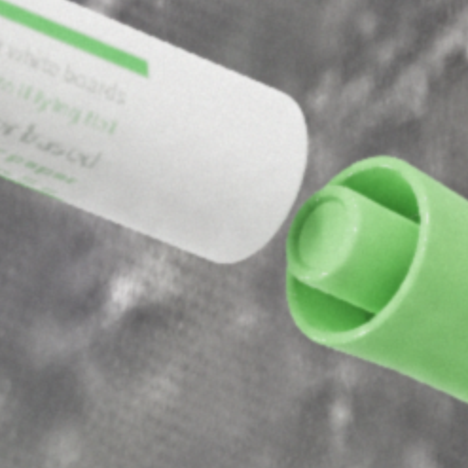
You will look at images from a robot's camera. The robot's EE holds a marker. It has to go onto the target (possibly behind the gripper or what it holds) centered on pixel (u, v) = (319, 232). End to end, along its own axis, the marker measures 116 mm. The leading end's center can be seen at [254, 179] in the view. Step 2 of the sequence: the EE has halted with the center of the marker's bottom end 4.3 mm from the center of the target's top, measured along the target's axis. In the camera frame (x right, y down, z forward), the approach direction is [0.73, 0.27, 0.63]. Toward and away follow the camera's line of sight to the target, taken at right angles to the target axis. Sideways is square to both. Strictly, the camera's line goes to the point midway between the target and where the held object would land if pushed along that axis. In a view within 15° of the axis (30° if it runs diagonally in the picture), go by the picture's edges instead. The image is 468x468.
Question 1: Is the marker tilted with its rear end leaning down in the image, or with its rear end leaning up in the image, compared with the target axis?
down
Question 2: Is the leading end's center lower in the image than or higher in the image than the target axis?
higher
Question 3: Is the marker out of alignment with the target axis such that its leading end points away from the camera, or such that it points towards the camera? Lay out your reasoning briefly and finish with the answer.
If it were straight, the marker would be seen about 52° from end-on
It's seen about 58° from end-on
Its rear end leans 58 - 52 = 6° away from the camera, so its leading end points towards the camera
Answer: towards
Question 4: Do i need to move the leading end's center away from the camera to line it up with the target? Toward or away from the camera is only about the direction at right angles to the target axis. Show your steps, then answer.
Leading end at [254, 179], target at [319, 232]
Gap along the axis ≈ 4.3 mm
Pushed straight on, it lands at [287, 195]
Its miss has a component of 45.1 px away from the camera
Scale that way ≈ 6.75 px/mm
Offset = 45.1 / 6.75 = 6.7 mm
Answer: no
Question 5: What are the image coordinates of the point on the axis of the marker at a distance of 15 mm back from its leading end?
[127, 127]
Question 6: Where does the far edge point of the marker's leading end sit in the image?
[211, 159]
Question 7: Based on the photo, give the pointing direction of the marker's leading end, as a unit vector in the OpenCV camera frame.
[0.80, 0.27, 0.54]
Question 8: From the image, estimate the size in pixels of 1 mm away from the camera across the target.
6.8
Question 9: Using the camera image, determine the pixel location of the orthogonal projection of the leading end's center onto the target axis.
[286, 217]
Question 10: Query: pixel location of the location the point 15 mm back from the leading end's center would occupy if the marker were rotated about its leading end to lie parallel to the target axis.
[138, 125]
